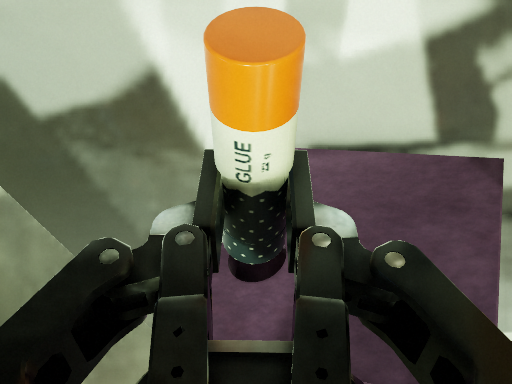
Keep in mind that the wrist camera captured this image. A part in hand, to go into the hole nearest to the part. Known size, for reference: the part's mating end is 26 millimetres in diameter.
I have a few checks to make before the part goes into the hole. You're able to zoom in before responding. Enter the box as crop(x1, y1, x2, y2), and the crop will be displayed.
crop(40, 74, 350, 384)
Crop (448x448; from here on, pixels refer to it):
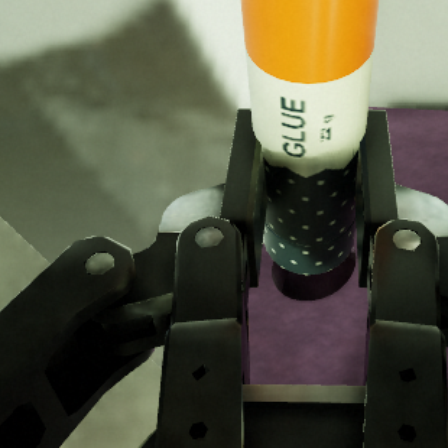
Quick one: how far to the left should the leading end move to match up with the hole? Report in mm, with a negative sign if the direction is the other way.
2.1
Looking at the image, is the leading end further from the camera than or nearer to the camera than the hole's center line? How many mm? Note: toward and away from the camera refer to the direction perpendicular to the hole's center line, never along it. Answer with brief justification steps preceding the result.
Leading end at (309, 236), hole at (313, 264)
Gap along the axis ≈ 20.9 mm
Pushed straight in, it lands at (326, 278)
Its miss has a component of 18.3 px nearer to the camera
Scale that way ≈ 2.54 px/mm
Offset = 18.3 / 2.54 = 7.2 mm
=> 7.2 mm nearer
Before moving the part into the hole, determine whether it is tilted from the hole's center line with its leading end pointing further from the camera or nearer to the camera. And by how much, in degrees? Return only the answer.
11° further
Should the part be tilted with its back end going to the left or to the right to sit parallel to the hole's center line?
Left
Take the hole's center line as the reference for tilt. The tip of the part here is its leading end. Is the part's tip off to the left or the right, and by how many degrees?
The left, 11°
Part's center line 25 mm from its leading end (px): (308, 182)
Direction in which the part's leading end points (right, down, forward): [0.01, 0.62, 0.78]
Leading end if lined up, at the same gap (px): (295, 221)
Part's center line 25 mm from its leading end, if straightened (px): (284, 176)
